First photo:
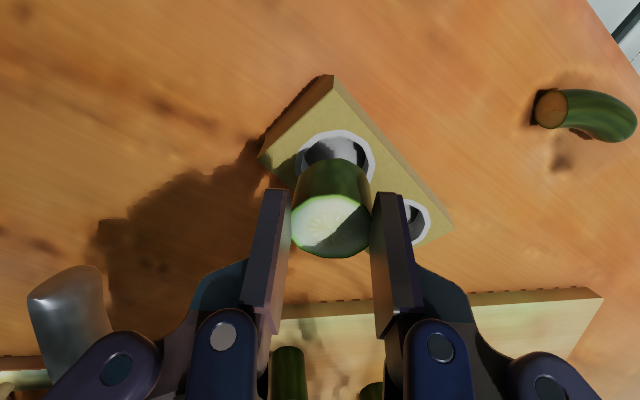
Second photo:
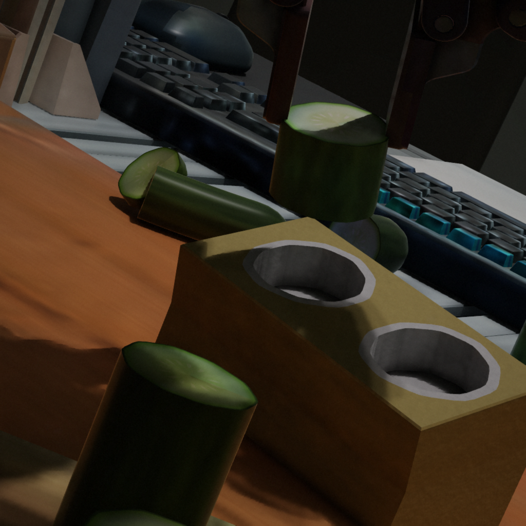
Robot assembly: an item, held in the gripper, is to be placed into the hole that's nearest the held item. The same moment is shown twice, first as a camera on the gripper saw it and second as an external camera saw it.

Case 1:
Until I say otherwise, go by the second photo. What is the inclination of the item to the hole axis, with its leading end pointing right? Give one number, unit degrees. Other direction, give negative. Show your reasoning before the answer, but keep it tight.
Leading end at [323, 197]
20 mm back along its center line: [335, 132]
If it were straight, that would be at [336, 133]
The difference has a component of 1.3 px left
At about 3.62 px/mm, that's 1.3 / 3.62 = 0.4 mm
Its tail end leans asin(0.4 / 20) = 1° that way, so its leading end points right
Answer: 1
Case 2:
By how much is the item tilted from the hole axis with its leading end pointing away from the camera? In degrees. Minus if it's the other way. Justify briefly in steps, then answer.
If it were straight, the item would be seen about 65° from end-on
It's seen about 66° from end-on
Its tail end leans 66 - 65 = 1° away from the camera, so its leading end points towards the camera
Answer: -1
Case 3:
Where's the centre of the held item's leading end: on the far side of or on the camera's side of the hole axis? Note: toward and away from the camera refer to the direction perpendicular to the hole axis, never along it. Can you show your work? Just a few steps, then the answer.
The second photo: leading end at [323, 197], hole at [310, 272]
The first photo: leading end at [333, 191], hole at [334, 167]
Let g be the gap along the axis, d the offset away from the second photo's camera, and s the offset to the right in the second photo
s ≈ -0.5 mm
In the second photo it looks 21.3 mm out along the axis: 0.89 g + 0.47 d = 21.3
In the first photo it looks 9.7 mm out along the axis: 0.53 g - 0.85 d + 0.04 s = 9.7
Solving: g = 22.5 mm, d = 2.6 mm
Answer: far side
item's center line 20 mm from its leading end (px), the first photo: [330, 224]
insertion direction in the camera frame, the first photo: [0.06, -0.62, 0.78]
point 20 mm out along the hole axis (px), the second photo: [323, 210]
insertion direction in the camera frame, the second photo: [-0.16, 0.87, 0.47]
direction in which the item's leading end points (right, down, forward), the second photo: [-0.15, 0.88, 0.45]
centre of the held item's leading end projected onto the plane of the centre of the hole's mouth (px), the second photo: [309, 267]
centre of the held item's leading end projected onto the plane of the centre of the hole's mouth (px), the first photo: [334, 162]
